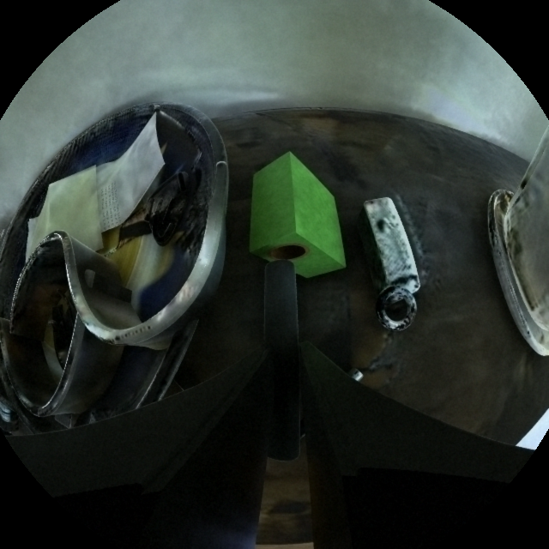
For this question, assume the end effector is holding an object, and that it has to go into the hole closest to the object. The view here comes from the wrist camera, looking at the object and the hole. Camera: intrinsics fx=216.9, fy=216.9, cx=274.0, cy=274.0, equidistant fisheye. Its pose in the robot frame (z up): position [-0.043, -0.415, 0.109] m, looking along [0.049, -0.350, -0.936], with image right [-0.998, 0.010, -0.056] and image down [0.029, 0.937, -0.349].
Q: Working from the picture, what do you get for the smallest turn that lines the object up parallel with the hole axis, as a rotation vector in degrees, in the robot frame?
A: [0, 0, 0]
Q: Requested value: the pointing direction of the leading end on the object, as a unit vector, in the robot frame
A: [0.00, -1.00, 0.00]
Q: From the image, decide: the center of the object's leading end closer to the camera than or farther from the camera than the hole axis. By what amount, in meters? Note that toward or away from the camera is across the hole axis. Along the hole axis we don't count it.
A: 0.0032 m closer
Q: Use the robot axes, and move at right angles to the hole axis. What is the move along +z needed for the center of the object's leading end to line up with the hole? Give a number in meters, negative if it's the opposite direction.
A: -0.0032
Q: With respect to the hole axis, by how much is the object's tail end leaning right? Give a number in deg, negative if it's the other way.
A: 0
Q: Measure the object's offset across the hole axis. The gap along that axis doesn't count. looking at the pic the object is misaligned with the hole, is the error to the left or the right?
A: to the left
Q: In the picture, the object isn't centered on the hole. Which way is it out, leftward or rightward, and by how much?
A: Leftward, 3.3 mm
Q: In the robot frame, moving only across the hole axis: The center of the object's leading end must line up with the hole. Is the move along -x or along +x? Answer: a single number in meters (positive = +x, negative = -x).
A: -0.0033
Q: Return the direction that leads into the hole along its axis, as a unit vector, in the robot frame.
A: [0.00, -1.00, 0.00]
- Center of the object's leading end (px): [279, 263]
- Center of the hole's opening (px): [288, 252]
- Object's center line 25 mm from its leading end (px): [281, 331]
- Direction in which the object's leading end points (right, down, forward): [-0.01, -0.94, 0.35]
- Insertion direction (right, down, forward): [-0.01, -0.94, 0.35]
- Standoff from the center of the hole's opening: 0.0058 m
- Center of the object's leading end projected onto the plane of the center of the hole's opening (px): [279, 249]
